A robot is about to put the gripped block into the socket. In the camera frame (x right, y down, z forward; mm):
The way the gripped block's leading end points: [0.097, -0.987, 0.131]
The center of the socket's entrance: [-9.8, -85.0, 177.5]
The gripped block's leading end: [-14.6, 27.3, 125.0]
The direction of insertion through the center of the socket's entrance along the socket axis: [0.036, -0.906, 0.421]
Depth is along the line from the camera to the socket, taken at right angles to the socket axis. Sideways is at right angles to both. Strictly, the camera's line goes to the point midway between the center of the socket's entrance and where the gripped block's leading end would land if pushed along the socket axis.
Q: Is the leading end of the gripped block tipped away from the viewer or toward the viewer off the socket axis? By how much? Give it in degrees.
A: Toward, 17.6 degrees
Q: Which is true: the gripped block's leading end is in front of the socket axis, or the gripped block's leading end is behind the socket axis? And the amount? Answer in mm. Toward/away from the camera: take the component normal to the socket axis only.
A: In front, 0.2 mm
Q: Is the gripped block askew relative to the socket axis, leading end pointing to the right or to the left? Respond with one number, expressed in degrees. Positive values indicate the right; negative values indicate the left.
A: 1.4
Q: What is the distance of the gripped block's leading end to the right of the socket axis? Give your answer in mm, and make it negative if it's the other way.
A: -0.3
